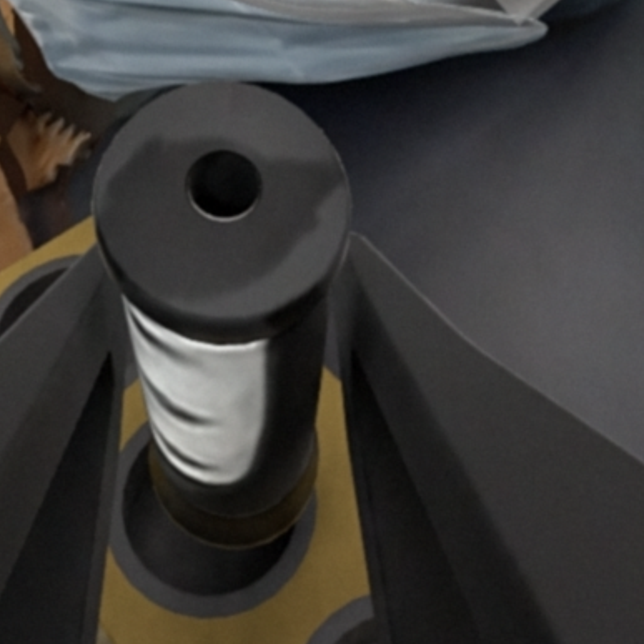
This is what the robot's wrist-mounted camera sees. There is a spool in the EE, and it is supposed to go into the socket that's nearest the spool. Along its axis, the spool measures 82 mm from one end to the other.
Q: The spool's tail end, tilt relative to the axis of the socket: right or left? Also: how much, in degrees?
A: 0 deg

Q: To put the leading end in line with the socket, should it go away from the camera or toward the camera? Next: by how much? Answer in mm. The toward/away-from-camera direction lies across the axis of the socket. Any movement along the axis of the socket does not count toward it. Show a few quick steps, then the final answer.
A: Leading end at (234, 456), socket at (210, 495)
Gap along the axis ≈ 11.3 mm
Pushed straight in, it lands at (234, 486)
Its miss has a component of 7.3 px away from the camera
Scale that way ≈ 5.73 px/mm
Offset = 7.3 / 5.73 = 1.3 mm
Answer: toward, 1.3 mm

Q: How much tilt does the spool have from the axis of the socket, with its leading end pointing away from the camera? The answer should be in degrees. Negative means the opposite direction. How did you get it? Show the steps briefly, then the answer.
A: If it were straight, the spool would be seen about 25° from end-on
It's seen about 17° from end-on
Its tail end leans 25 - 17 = 8° toward the camera, so its leading end points away from the camera
Answer: 8
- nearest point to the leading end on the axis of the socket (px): (208, 465)
